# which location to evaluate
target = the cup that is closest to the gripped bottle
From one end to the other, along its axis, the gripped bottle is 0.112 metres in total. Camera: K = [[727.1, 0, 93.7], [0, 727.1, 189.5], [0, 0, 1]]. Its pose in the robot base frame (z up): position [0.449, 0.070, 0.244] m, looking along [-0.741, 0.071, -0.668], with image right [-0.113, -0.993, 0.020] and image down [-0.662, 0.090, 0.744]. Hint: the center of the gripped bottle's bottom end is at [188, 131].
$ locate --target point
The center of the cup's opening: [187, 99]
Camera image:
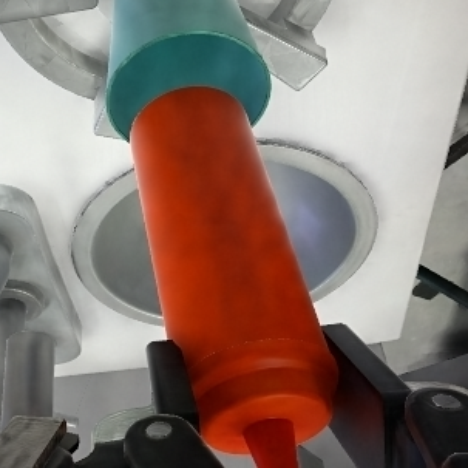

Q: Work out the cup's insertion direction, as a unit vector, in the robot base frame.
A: [0.00, 0.00, -1.00]
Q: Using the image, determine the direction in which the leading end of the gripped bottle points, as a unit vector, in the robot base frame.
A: [-0.03, 0.07, -1.00]
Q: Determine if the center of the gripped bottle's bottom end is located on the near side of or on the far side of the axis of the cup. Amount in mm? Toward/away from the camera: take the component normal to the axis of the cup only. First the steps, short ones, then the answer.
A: Leading end at [188, 131], cup at [187, 99]
Gap along the axis ≈ 6.8 mm
Pushed straight in, it lands at [185, 115]
Its miss has a component of 15.6 px to the far side
Scale that way ≈ 2.49 px/mm
Offset = 15.6 / 2.49 = 6.3 mm
Answer: 6.3 mm to the far side
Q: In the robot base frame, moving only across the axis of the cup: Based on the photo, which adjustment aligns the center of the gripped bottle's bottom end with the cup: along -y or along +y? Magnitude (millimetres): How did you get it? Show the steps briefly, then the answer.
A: Move right ≈ 1.4 mm, along [0.10, -1.00, 0.00]
Move to the far side ≈ -6.3 mm, along [-1.00, -0.10, 0.00]
y: 1.4 × -1.0 + -6.3 × -0.1 = -0.8 mm
Answer: 0.8 mm -y
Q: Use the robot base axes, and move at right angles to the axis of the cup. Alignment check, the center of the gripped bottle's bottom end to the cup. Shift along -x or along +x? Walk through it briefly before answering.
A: Move right ≈ 1.4 mm, along [0.10, -1.00, 0.00]
Move to the far side ≈ -6.3 mm, along [-1.00, -0.10, 0.00]
x: 1.4 × 0.1 + -6.3 × -1.0 = 6.4 mm
Answer: +x
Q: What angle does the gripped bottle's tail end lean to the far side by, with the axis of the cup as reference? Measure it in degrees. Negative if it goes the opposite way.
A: -1
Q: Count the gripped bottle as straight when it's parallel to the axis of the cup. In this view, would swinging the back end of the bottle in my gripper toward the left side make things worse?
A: No
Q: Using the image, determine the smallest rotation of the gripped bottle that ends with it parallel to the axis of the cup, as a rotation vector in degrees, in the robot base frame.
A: [-4, -2, 0]
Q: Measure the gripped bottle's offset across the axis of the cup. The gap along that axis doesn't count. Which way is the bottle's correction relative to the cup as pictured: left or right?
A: Right
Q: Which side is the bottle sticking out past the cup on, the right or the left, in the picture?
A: left
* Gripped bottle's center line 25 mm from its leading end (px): [204, 192]
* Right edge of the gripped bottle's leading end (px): [246, 118]
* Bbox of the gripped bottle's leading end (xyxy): [129, 83, 246, 173]
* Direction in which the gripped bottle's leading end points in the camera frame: [-0.09, -0.72, 0.69]
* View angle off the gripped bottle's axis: 43°
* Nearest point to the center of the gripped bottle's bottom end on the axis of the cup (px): [190, 115]
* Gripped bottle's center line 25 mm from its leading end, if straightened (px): [197, 194]
